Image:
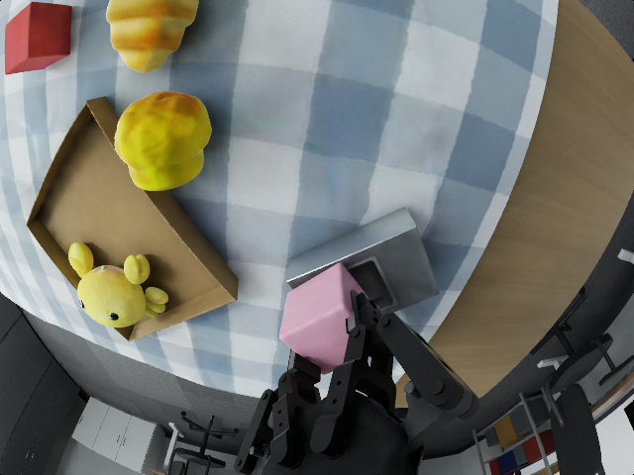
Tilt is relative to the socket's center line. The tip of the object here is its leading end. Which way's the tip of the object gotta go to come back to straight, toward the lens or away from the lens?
Toward
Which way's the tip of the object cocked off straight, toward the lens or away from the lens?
Away
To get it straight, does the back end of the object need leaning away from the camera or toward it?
Away from the camera
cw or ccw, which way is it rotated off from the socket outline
ccw
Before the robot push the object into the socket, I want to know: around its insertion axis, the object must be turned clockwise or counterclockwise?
Clockwise
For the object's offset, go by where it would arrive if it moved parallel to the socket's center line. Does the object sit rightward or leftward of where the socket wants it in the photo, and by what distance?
Leftward, 18 mm
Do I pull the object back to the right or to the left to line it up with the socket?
right
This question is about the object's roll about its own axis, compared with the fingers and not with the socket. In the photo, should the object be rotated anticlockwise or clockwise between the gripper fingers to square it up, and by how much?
It should be rotated 10° anticlockwise between the fingers.
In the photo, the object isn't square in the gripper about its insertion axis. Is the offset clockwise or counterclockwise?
Clockwise
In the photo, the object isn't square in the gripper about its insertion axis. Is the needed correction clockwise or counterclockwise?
Counterclockwise
